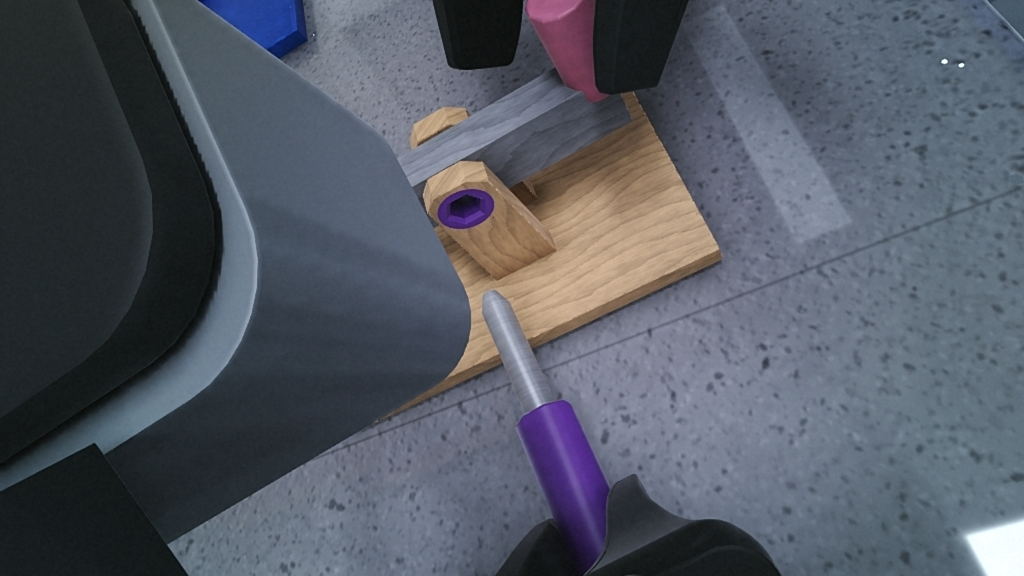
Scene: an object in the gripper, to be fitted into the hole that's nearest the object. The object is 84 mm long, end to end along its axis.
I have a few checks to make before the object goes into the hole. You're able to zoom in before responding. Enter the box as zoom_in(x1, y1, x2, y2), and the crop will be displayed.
zoom_in(320, 150, 610, 440)
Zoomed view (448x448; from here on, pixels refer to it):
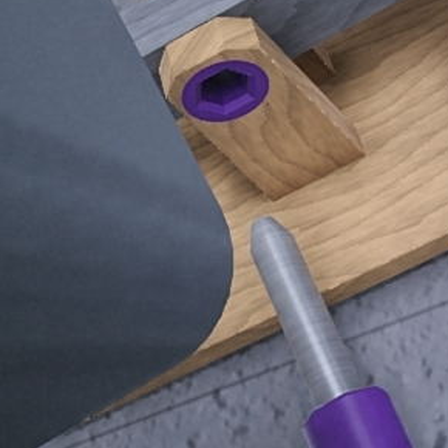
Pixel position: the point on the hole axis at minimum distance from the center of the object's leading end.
(263, 220)
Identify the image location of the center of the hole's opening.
(225, 91)
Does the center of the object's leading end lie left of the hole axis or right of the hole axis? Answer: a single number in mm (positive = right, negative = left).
-0.3
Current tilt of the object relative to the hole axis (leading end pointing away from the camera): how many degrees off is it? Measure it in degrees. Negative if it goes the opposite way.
-5
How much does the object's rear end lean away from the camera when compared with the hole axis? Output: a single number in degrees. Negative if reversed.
5
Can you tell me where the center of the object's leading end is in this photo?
(261, 221)
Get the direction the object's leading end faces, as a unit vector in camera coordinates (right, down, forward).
[-0.38, -0.81, 0.46]
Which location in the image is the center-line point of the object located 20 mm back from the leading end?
(305, 320)
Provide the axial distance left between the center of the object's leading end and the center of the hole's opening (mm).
30.6
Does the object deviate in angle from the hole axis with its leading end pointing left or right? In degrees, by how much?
7° left
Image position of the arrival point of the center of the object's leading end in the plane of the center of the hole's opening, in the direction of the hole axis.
(224, 92)
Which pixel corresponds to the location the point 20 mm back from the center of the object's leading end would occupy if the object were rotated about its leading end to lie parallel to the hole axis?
(290, 320)
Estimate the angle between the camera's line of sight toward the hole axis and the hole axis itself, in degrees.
49
